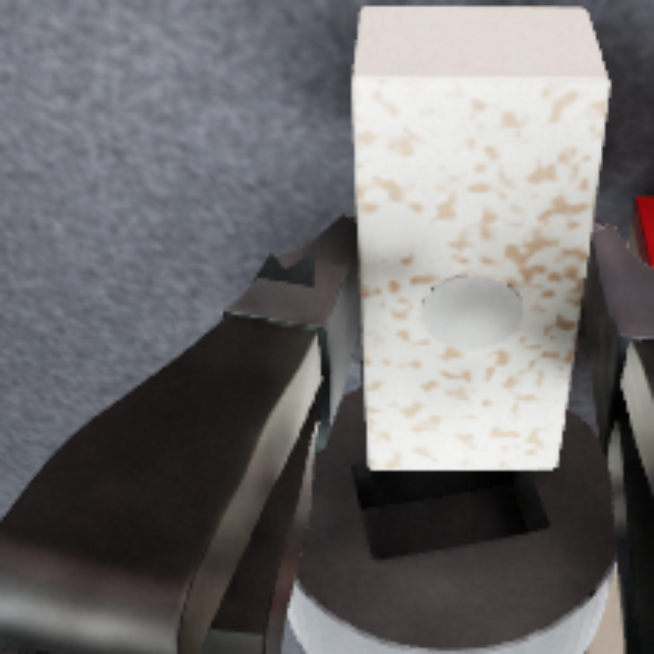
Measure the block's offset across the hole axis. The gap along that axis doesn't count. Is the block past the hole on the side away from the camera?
No
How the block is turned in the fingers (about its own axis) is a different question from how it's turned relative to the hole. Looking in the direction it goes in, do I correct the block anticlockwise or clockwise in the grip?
clockwise
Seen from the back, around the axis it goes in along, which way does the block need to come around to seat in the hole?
Counterclockwise
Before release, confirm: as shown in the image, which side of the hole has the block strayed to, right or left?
Right
